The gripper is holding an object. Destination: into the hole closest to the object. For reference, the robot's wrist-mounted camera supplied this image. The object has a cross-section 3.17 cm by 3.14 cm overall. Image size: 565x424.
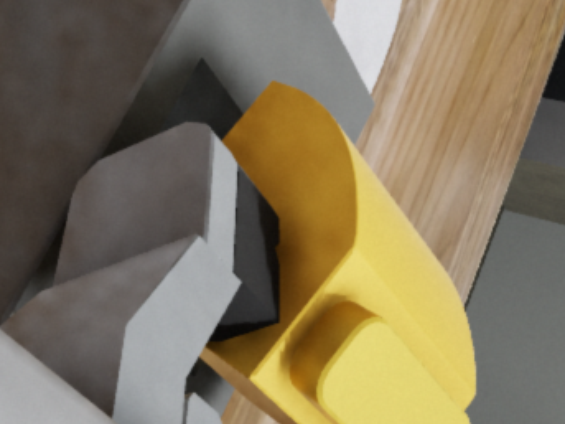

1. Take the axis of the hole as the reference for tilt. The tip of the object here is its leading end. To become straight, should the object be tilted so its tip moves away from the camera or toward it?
It should be tilted so its tip moves toward the camera.
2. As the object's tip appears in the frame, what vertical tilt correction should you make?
Tip tilted down
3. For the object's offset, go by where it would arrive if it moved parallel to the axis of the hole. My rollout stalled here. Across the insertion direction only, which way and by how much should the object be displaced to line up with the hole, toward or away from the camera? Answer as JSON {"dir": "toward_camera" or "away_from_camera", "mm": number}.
{"dir": "toward_camera", "mm": 1.7}
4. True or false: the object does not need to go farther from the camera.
True
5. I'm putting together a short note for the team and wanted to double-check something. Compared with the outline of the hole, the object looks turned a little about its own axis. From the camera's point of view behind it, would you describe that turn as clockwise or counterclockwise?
Clockwise
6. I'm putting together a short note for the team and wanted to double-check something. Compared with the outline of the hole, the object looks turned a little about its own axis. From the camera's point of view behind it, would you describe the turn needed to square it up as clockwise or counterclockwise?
Counterclockwise
